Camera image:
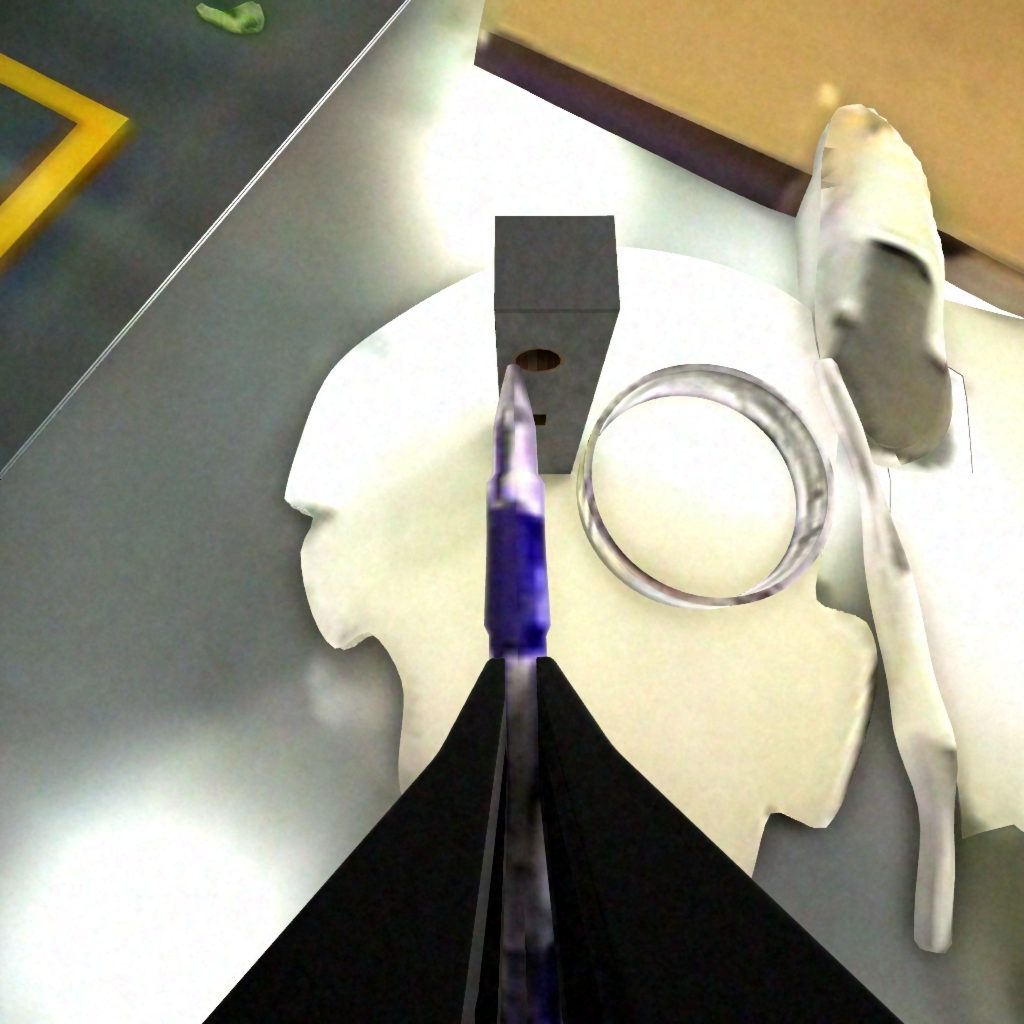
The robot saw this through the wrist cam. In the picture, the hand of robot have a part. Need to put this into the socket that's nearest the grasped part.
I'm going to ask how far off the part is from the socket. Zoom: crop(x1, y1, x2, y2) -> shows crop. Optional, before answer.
crop(390, 320, 600, 530)
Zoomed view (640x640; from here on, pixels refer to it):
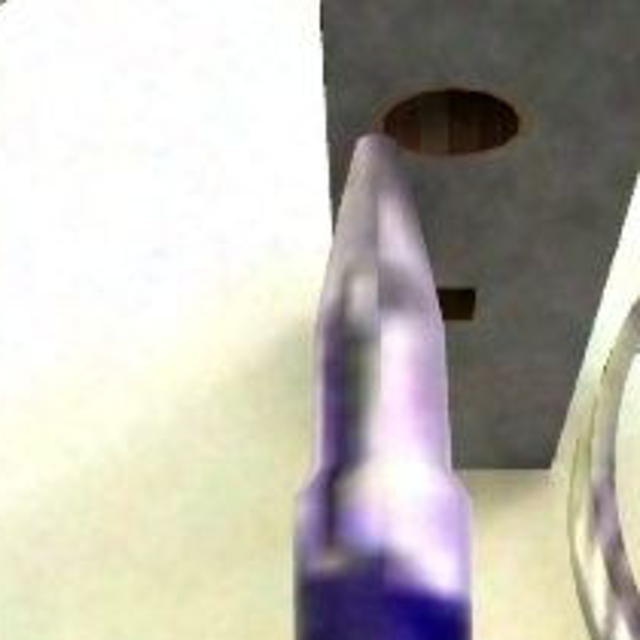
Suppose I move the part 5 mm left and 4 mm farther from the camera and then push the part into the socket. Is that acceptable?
No. That move goes the wrong way. Tilt the part's tail end 6° closer to the camera, pivoting on its leading end. Shift the part 5 mm right and 4 mm farther from the camera. Then slide it straight in.
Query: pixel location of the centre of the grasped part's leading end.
(376, 141)
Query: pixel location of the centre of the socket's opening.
(451, 125)
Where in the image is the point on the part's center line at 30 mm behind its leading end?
(385, 557)
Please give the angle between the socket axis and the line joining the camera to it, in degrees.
59°
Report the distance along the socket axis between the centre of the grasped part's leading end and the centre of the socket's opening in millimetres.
4 mm
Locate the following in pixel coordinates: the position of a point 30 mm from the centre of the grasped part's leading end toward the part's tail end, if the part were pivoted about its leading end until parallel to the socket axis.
(378, 547)
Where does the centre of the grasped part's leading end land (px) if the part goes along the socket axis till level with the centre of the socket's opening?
(376, 97)
